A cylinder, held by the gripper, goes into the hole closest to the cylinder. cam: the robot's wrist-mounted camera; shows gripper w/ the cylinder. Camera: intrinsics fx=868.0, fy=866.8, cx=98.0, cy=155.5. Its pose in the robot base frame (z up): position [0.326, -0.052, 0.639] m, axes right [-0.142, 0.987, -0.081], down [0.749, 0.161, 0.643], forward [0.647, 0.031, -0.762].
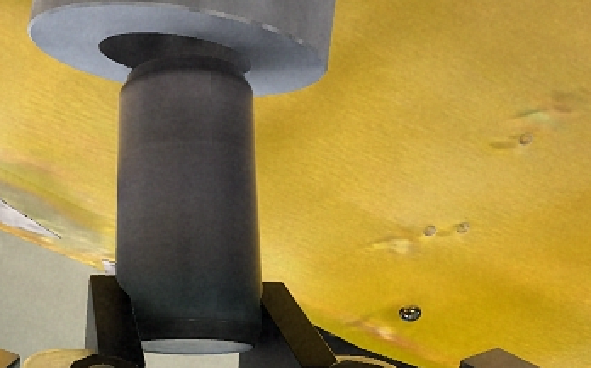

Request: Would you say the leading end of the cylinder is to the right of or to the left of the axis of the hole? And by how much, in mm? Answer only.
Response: 2.8 mm right
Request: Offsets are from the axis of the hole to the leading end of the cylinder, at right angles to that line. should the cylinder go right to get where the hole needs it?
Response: no
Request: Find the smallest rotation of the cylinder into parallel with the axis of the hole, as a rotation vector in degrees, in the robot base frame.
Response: [5, 11, -5]
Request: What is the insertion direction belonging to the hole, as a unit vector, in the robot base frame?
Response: [-0.65, 0.00, -0.76]
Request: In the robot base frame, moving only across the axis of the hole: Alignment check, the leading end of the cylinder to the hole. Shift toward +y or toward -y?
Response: -y
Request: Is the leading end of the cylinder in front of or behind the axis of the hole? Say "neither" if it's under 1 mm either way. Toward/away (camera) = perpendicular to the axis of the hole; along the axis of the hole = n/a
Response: In front
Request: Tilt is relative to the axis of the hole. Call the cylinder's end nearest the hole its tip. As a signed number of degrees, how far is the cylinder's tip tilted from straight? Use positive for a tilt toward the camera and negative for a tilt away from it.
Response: -10°
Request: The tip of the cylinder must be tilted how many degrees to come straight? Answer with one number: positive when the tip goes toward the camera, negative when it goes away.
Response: +10°
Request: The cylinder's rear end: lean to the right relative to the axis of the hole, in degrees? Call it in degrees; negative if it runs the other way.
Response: 8
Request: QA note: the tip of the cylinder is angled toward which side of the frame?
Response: Left
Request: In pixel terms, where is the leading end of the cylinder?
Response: [184, 79]
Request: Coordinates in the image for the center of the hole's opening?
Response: [174, 57]
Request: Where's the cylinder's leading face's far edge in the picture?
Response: [182, 103]
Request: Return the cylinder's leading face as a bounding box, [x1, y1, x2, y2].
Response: [124, 52, 245, 103]
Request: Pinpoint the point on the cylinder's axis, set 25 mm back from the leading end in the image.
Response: [186, 196]
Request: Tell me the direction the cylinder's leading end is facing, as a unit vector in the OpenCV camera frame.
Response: [0.02, -0.94, 0.33]
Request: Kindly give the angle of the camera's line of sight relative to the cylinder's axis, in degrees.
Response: 65
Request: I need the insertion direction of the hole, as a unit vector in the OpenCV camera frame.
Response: [0.15, -0.98, 0.15]
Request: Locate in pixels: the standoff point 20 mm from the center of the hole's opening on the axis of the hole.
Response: [160, 150]
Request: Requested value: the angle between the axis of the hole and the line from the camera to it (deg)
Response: 74
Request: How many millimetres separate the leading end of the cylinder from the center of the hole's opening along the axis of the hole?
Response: 5.0 mm
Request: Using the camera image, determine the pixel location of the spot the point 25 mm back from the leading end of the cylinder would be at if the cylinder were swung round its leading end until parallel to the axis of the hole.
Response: [167, 199]
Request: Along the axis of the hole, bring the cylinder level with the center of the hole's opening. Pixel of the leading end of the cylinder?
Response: [188, 56]
